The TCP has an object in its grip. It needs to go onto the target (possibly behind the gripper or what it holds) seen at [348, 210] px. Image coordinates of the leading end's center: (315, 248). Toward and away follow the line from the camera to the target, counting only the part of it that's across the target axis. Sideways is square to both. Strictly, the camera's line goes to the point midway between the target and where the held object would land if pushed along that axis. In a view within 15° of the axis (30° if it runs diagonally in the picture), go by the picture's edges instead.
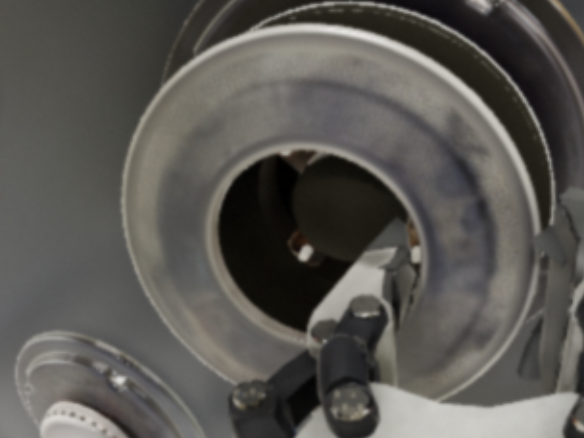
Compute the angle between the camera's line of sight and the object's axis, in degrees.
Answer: 31.6°
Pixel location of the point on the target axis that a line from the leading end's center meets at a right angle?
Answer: (332, 239)
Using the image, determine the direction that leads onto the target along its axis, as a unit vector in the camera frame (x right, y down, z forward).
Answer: [0.18, -0.51, 0.84]
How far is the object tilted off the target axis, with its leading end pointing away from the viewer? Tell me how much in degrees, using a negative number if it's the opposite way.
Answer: 2.8
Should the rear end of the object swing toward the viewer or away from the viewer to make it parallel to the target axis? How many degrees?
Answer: away, 2.8°
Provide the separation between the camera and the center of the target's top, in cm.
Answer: 20.3 cm
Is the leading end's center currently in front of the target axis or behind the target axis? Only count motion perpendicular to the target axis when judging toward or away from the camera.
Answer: behind
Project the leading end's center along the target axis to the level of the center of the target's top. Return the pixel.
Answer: (333, 218)
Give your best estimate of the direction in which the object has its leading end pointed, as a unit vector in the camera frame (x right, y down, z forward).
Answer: [0.16, -0.47, 0.87]
